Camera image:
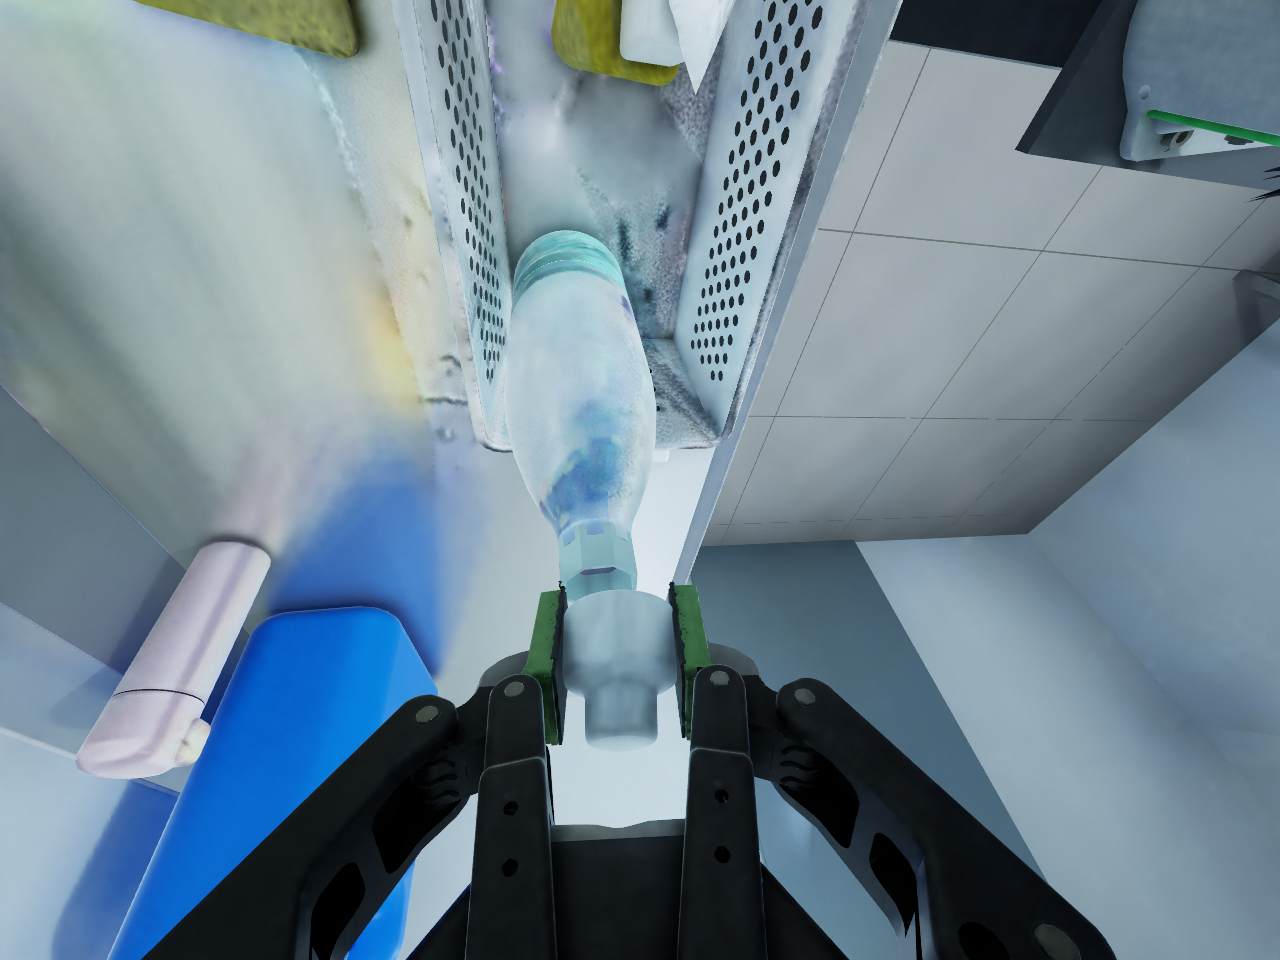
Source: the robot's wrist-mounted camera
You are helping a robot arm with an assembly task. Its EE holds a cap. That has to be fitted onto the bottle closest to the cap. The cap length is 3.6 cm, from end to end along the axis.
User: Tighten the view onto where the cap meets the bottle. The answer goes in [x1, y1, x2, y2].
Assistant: [400, 380, 790, 770]
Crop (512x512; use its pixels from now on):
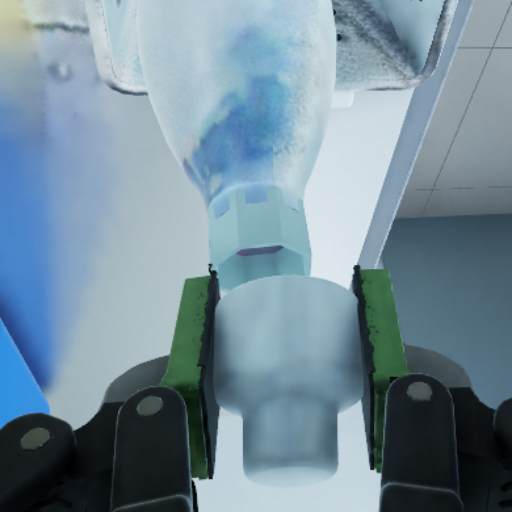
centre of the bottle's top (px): (261, 271)
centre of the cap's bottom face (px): (288, 308)
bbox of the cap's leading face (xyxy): [215, 272, 360, 339]
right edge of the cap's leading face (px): (360, 305)
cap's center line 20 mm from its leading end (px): (289, 395)
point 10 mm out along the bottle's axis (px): (265, 305)
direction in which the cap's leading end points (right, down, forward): [-0.04, -0.74, 0.67]
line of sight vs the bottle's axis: 59°
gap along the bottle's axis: 18.8 mm
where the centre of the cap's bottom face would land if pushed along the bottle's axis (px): (279, 242)

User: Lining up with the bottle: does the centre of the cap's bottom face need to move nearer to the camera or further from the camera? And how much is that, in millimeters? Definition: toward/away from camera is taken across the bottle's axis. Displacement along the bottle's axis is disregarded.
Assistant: 13.3 mm further

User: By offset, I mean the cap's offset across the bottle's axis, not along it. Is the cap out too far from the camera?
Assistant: No

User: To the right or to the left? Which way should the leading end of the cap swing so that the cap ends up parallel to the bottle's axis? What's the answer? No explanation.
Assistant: left

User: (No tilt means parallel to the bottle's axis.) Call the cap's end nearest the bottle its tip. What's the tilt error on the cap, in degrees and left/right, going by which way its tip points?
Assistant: 6° right
